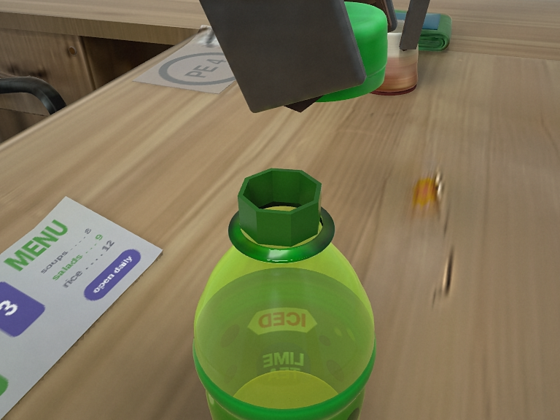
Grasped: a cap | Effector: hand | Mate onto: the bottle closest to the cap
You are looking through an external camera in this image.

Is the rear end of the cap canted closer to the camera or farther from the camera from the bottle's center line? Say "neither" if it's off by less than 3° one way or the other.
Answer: neither

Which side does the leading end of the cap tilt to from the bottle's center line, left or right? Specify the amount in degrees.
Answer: 3° right

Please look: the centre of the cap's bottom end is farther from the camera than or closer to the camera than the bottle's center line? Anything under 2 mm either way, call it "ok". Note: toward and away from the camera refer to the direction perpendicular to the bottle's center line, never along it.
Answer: ok

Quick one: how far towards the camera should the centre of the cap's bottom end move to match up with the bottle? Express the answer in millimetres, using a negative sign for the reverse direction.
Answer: +1

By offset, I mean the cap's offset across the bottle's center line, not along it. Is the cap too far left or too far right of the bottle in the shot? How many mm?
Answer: Right, 12 mm

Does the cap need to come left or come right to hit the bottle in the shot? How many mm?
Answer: Left, 12 mm

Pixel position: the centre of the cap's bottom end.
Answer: [325, 79]

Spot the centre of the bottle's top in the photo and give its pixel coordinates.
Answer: [280, 189]

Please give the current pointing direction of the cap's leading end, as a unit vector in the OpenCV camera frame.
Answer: [0.08, 0.82, 0.57]

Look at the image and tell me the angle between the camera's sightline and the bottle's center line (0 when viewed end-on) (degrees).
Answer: 57

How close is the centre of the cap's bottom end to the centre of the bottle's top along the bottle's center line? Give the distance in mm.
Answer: 32 mm

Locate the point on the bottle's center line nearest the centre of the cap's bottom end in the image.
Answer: [277, 81]

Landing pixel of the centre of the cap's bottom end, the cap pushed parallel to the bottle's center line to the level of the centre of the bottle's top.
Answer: [321, 187]
